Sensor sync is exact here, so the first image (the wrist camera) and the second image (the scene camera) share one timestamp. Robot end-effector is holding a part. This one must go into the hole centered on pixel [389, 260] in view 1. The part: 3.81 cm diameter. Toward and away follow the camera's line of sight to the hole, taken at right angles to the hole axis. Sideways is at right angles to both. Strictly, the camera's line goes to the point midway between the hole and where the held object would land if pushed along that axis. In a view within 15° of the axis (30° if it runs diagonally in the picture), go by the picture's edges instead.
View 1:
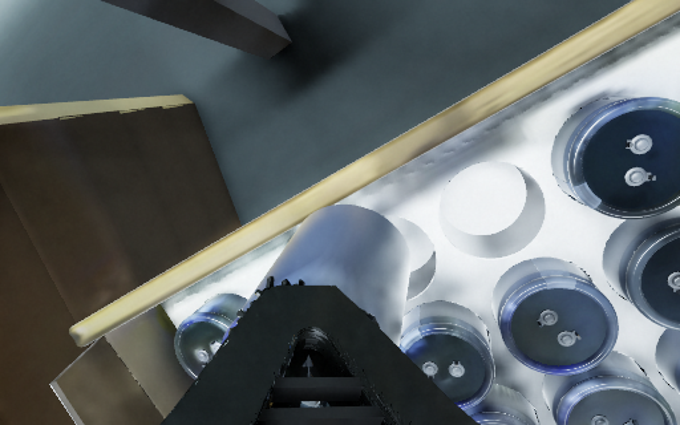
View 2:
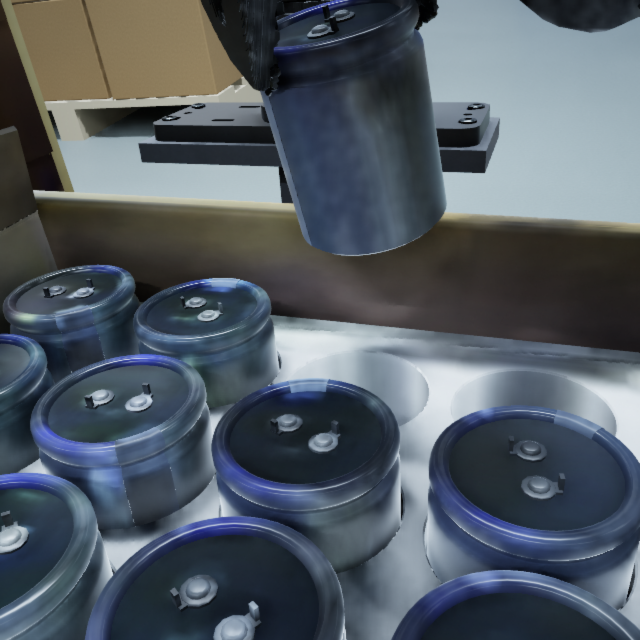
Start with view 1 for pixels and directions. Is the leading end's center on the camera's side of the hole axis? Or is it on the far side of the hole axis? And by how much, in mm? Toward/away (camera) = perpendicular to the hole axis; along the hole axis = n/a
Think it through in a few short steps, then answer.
View 1: leading end at (351, 256), hole at (389, 260)
View 2: leading end at (373, 217), hole at (355, 388)
Let g be the gap along the axis, d the offset away from view 1's camera, and s the offset to the right in view 1
s ≈ -13.3 mm
In view 1 it looks 2.8 mm out along the axis: 0.36 g + 0.93 d + 0.1 s = 2.8
In view 2 it looks 44.4 mm out along the axis: 0.82 g - 0.2 d - 0.53 s = 44.4
Solving: g = 42.6 mm, d = -12.1 mm
So: 12.1 mm to the camera's side

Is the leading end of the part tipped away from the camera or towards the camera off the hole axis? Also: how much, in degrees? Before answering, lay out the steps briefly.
If it were straight, the part would be seen about 23° from end-on
It's seen about 35° from end-on
Its back end leans 35 - 23 = 12° away from the camera, so its leading end points towards the camera
So: 12 degrees towards
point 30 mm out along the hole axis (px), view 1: (379, 289)
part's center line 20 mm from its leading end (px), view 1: (335, 295)
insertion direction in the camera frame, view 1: [0.23, -0.23, 0.95]
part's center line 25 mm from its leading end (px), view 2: (353, 127)
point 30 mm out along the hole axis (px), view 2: (351, 289)
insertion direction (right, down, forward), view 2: [0.06, 0.88, 0.48]
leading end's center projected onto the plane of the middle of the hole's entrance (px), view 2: (376, 355)
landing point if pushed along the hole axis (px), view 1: (371, 223)
